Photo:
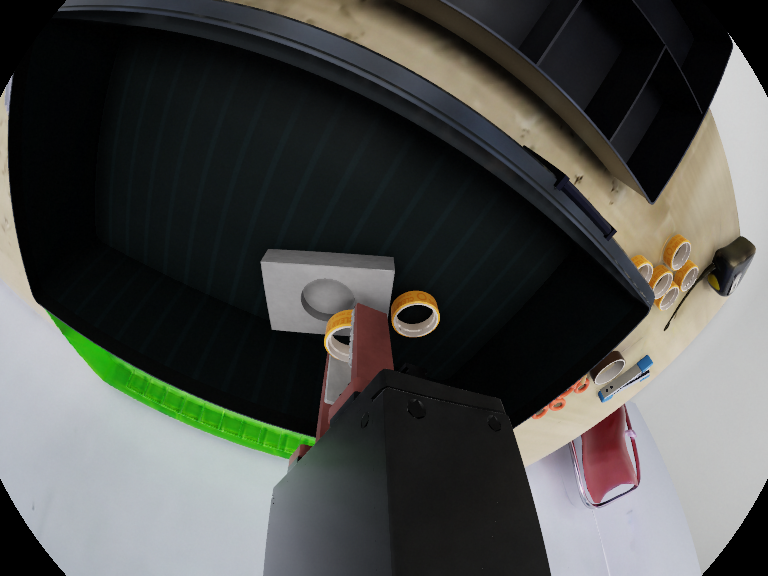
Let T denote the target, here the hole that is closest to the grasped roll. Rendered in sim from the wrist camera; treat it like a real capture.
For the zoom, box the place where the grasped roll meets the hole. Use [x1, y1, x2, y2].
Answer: [280, 230, 460, 410]
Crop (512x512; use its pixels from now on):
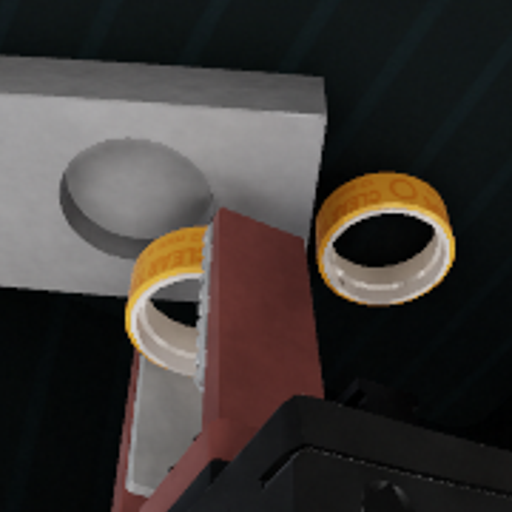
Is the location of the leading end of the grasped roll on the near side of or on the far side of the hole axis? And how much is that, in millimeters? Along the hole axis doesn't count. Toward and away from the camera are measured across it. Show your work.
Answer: Leading end at (209, 284), hole at (135, 202)
Gap along the axis ≈ 16.0 mm
Pushed straight in, it lands at (213, 236)
Its miss has a component of 22.7 px to the far side
Scale that way ≈ 3.31 px/mm
Offset = 22.7 / 3.31 = 6.9 mm
So: far side, 6.9 mm
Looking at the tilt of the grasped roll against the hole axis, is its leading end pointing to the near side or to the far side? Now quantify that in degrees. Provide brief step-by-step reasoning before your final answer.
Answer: Leading end at (209, 284)
10 mm back along its center line: (207, 316)
If it were straight, that would be at (207, 316)
The difference has a component of 0.2 px to the near side
At about 3.26 px/mm, that's 0.2 / 3.26 = 0.1 mm
Its rear end leans asin(0.1 / 10) = 1° that way, so its leading end points to the far side
So: far side, 1°
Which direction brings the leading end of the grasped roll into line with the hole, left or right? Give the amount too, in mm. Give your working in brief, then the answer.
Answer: Leading end at (209, 284), hole at (135, 202)
Gap along the axis ≈ 16.0 mm
Pushed straight in, it lands at (213, 236)
Its miss has a component of 81.6 px right
Scale that way ≈ 4.32 px/mm
Offset = 81.6 / 4.32 = 18.9 mm
So: left, 18.9 mm
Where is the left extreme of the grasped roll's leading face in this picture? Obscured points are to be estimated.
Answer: (132, 273)
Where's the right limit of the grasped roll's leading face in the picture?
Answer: (286, 293)
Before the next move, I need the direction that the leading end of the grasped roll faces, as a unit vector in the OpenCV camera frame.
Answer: [-0.03, -0.58, 0.81]
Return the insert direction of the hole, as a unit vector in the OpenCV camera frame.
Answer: [-0.03, -0.59, 0.81]
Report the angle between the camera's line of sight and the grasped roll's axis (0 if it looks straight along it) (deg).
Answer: 44°
